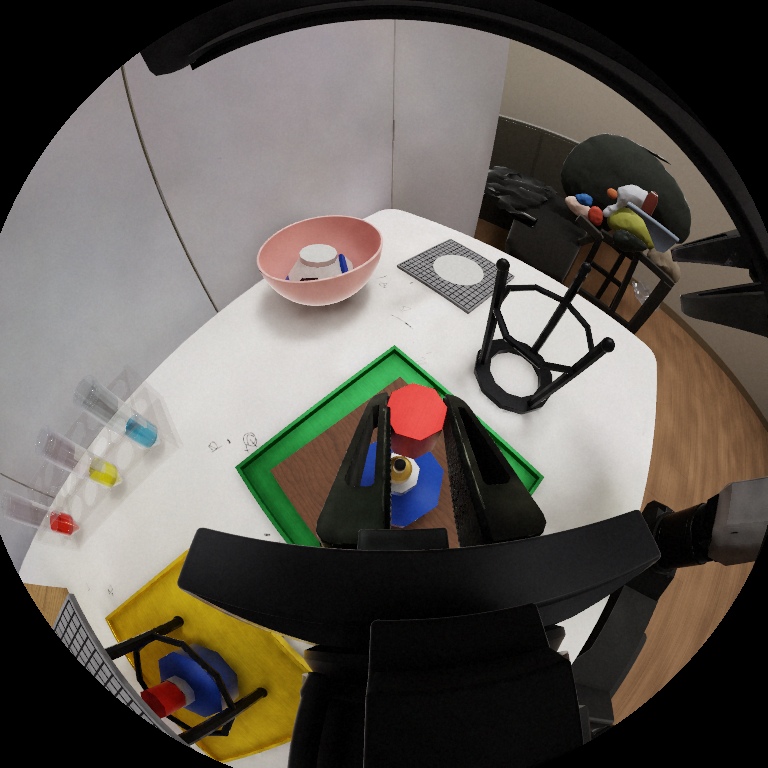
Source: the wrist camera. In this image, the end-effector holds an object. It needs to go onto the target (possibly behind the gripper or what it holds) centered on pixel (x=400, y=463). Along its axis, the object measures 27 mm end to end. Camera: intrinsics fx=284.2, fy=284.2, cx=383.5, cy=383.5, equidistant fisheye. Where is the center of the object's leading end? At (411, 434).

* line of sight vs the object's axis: 21°
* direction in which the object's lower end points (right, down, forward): [0.01, 0.51, 0.86]
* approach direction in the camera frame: [-0.01, 0.51, 0.86]
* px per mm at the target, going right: 1.8
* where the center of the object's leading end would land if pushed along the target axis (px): (406, 450)
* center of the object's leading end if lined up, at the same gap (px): (403, 449)
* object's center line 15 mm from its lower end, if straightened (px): (414, 421)
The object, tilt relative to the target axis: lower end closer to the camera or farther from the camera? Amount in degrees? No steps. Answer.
0°
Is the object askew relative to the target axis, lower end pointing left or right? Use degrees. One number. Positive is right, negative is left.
+1
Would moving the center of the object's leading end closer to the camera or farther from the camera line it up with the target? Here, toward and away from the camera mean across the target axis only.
closer
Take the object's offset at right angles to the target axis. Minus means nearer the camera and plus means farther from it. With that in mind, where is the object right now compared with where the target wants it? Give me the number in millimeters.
+9 mm
